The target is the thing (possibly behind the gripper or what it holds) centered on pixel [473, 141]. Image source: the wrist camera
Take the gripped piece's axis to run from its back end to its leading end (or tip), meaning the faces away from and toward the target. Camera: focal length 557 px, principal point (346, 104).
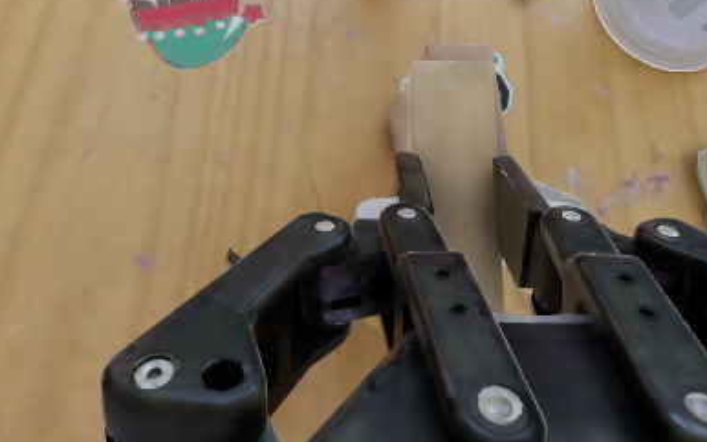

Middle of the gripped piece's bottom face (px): (447, 190)
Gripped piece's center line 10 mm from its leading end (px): (452, 186)
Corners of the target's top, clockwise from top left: (425, 42), (492, 43), (527, 254), (450, 257)
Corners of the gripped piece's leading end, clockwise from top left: (407, 74), (481, 76), (492, 319), (409, 317)
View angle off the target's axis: 26°
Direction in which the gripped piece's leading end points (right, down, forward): [0.01, 0.26, 0.96]
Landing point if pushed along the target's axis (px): (440, 195)
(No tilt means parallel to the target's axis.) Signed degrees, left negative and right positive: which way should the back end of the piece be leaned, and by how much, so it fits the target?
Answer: +7°
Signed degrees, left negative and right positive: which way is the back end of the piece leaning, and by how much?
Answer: -7°
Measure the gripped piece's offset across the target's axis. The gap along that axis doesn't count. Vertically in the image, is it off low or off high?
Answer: Low
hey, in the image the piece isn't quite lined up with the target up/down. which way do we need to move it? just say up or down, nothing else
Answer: up
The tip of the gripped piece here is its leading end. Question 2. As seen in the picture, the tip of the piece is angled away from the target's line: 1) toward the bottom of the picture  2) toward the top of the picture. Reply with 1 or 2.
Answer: 2
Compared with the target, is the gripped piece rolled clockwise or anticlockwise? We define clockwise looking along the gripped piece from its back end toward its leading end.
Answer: Clockwise
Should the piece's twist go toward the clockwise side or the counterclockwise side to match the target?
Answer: counterclockwise
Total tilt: 10°
